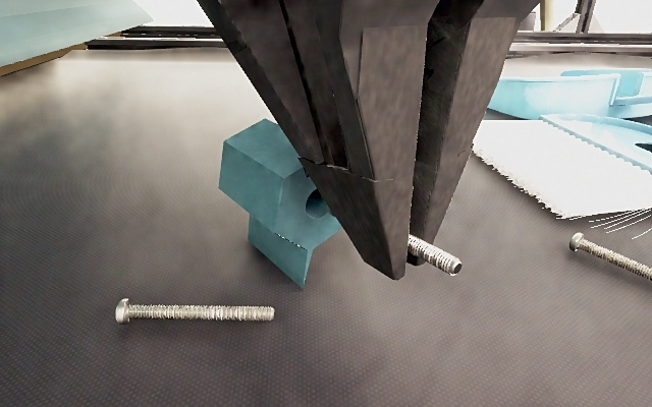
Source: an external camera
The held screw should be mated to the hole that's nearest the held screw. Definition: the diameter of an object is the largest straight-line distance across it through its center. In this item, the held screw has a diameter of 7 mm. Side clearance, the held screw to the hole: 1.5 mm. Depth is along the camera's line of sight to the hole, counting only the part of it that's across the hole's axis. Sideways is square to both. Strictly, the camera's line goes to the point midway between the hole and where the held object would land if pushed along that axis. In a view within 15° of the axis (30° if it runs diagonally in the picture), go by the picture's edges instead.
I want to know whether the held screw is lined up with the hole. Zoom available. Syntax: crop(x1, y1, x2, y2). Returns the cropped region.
crop(250, 150, 360, 260)
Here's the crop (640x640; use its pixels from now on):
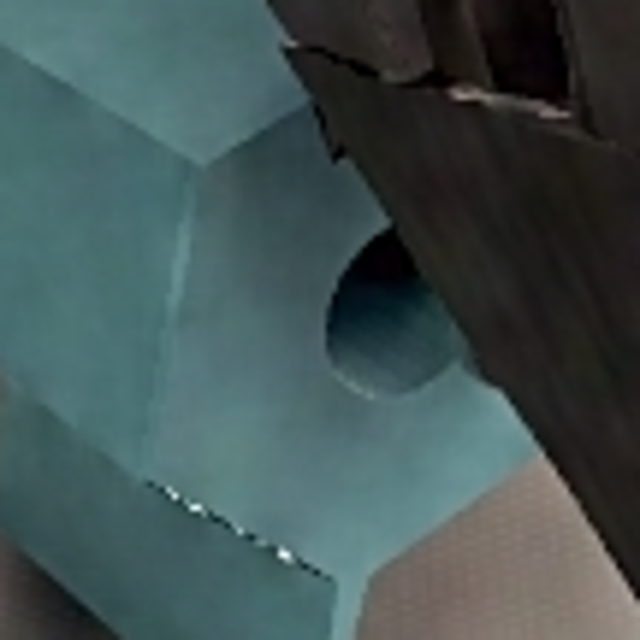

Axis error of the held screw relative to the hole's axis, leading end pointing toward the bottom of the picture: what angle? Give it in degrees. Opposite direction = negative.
2

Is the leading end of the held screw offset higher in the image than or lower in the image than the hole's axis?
higher

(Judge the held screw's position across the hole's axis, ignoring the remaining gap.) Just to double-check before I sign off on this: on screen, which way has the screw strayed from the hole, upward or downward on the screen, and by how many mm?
Upward, 2.1 mm

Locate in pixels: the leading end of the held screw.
x=492, y=308

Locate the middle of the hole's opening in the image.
x=408, y=307

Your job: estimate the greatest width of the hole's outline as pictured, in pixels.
198 px

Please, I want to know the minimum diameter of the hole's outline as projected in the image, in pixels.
140 px

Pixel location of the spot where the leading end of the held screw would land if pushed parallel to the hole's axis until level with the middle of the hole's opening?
x=430, y=271
